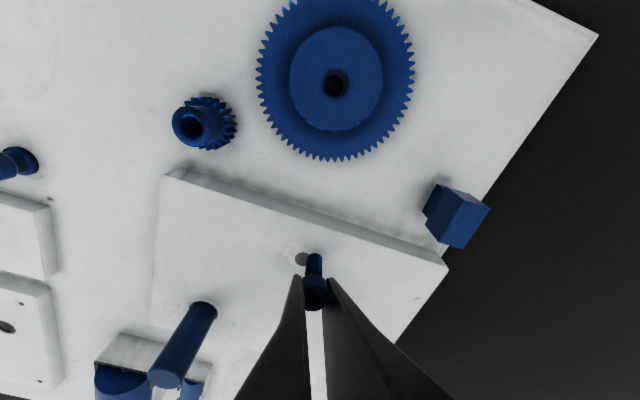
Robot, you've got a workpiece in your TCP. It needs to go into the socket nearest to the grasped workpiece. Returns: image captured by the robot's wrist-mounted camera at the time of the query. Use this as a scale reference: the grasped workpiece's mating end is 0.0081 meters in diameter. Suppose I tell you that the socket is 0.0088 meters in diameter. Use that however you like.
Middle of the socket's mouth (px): (303, 259)
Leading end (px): (314, 259)
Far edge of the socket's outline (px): (302, 266)
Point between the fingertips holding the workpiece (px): (310, 281)
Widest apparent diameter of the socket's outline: 17 px
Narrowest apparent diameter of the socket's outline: 14 px
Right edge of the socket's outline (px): (311, 260)
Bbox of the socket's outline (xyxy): [294, 252, 311, 266]
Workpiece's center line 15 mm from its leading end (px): (313, 278)
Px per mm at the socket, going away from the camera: 1.5
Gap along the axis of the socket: 1.7 mm
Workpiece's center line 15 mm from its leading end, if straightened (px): (312, 280)
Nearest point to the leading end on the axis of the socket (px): (303, 261)
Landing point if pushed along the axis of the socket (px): (314, 257)
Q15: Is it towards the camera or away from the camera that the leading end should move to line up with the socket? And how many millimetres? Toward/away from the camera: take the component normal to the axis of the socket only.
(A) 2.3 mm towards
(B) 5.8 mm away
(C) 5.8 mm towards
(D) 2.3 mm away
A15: D
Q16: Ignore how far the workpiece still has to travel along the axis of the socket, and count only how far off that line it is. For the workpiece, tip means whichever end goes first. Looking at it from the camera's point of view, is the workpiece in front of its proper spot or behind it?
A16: front
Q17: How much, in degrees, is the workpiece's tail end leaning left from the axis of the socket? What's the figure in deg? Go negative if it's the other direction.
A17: 0
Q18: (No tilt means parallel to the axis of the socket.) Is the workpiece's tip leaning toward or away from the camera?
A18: It's leaning away from the camera.
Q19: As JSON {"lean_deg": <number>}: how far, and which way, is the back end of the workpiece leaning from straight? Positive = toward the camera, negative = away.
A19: {"lean_deg": 5}
